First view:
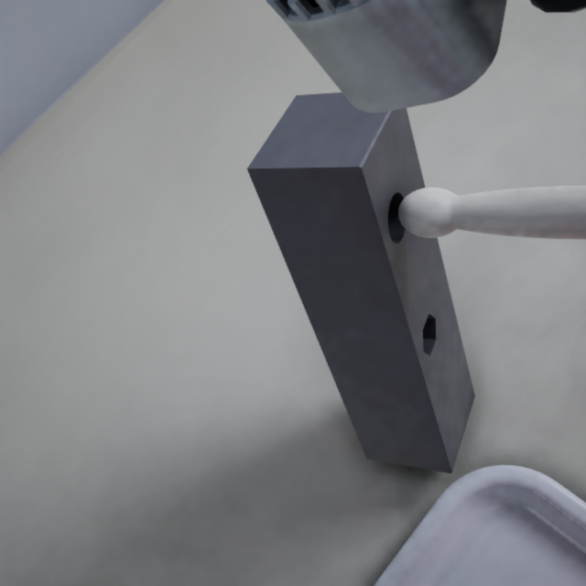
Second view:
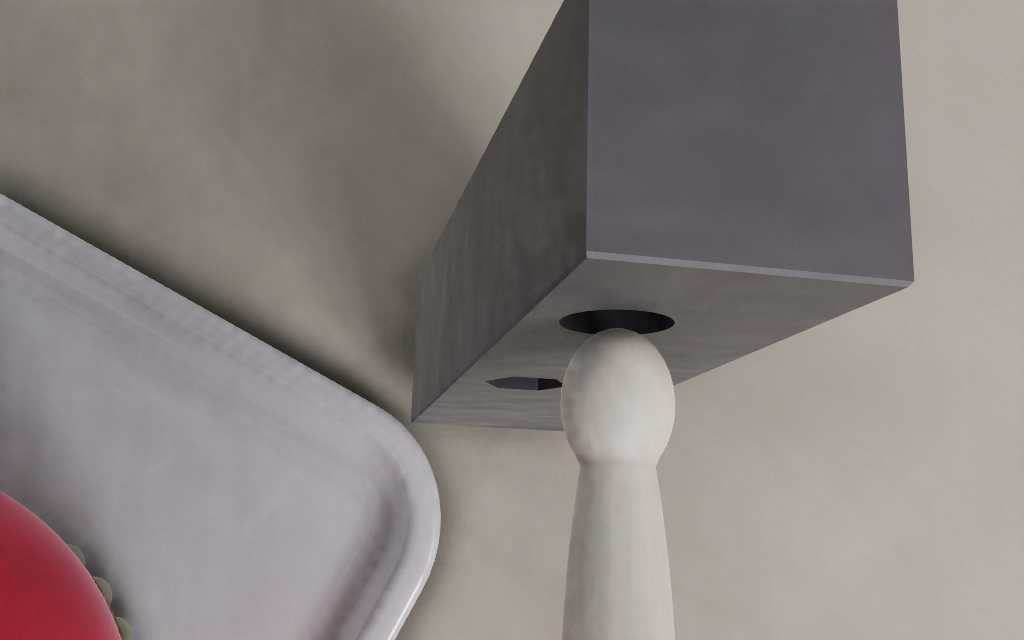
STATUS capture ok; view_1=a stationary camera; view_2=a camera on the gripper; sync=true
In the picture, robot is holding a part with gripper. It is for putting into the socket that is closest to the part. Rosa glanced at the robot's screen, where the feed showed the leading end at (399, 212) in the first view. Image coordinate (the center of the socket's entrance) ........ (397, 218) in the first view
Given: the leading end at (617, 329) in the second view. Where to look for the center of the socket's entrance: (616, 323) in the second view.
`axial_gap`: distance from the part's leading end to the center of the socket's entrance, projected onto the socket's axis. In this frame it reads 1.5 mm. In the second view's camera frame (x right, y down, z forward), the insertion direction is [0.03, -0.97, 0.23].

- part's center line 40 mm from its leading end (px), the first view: (537, 212)
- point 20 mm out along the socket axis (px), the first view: (462, 219)
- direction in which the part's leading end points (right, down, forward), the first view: [-0.88, -0.05, 0.48]
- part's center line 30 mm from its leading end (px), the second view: (617, 565)
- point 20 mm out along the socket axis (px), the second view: (615, 473)
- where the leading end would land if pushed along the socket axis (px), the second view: (617, 318)
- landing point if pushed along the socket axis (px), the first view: (394, 212)
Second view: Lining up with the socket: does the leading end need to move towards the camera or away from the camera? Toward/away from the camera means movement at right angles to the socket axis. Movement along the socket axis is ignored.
away
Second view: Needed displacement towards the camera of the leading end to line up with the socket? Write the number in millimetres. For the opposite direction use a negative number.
-3.0
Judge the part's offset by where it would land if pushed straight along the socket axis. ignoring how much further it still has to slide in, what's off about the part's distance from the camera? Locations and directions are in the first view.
it's too close
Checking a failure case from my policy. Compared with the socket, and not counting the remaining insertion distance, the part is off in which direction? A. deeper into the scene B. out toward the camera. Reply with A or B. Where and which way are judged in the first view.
B
